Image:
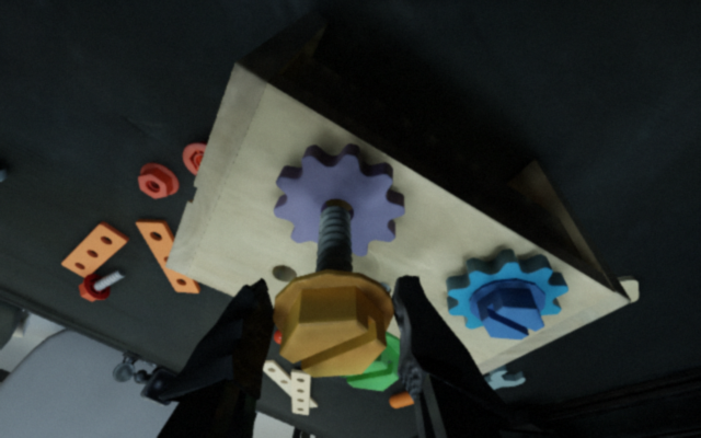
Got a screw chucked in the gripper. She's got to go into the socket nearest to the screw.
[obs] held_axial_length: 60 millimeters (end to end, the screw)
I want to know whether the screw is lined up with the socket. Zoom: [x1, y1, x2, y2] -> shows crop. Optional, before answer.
[260, 130, 430, 300]
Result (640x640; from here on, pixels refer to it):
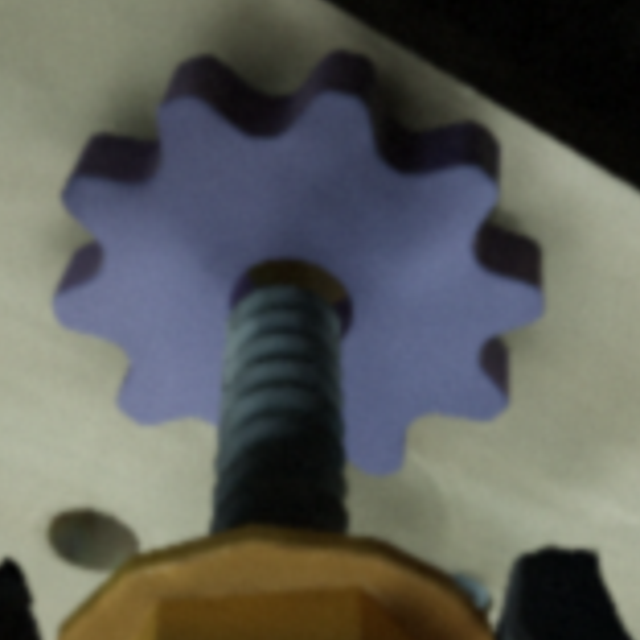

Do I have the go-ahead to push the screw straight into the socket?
Not yet. Swing the screw's tail end 7° left and 4° away from the camera, pivoting on its leading end. Move the screw 2 mm away from the camera. Then slide it straight in.

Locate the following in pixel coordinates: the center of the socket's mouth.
[291, 309]

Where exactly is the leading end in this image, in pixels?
[287, 320]

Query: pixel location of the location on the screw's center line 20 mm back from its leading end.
[285, 448]

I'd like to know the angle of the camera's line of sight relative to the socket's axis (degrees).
39

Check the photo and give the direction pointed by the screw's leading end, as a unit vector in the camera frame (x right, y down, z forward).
[-0.03, -0.60, 0.80]

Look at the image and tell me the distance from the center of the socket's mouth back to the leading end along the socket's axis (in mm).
4

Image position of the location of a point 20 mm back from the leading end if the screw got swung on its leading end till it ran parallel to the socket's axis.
[257, 455]

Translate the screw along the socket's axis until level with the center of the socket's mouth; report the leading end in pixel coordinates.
[292, 297]

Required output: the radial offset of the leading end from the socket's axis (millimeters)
2
